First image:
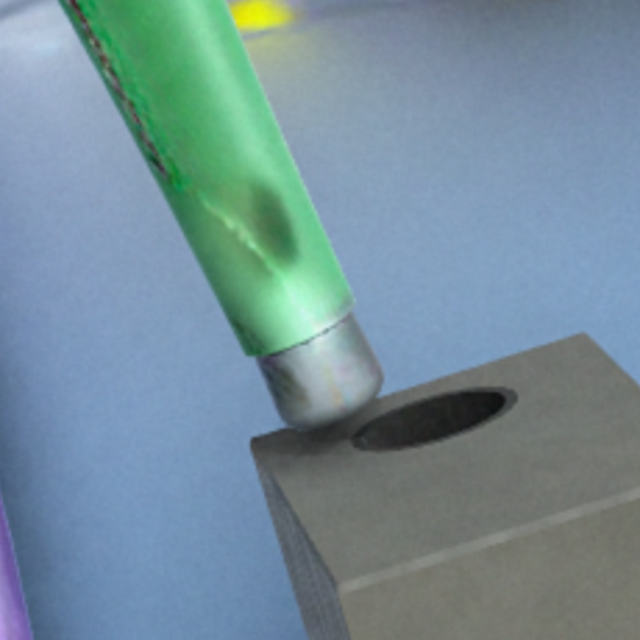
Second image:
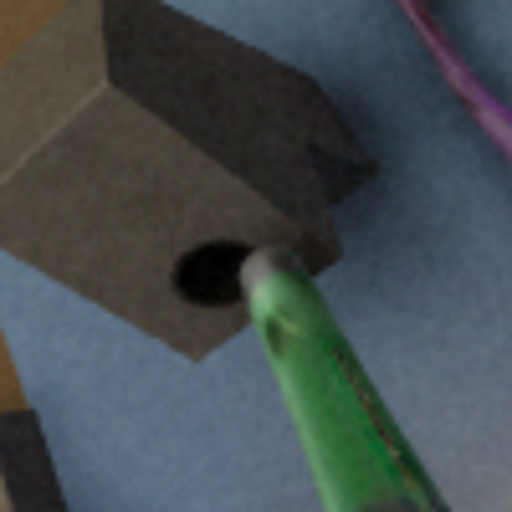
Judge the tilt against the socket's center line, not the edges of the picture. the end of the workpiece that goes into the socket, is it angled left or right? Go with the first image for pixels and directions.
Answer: right
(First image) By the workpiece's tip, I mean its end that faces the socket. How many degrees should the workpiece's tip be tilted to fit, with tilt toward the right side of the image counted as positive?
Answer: -9°
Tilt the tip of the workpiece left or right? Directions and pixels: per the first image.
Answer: Left
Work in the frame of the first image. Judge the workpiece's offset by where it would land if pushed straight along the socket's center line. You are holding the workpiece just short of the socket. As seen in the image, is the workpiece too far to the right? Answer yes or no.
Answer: No
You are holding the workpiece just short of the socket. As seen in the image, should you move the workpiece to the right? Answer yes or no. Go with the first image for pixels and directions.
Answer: Yes
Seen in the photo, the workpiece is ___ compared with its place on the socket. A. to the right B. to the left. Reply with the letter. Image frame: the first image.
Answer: B
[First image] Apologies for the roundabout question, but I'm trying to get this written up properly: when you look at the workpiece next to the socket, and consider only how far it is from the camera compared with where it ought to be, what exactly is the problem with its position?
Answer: It's too far from the camera
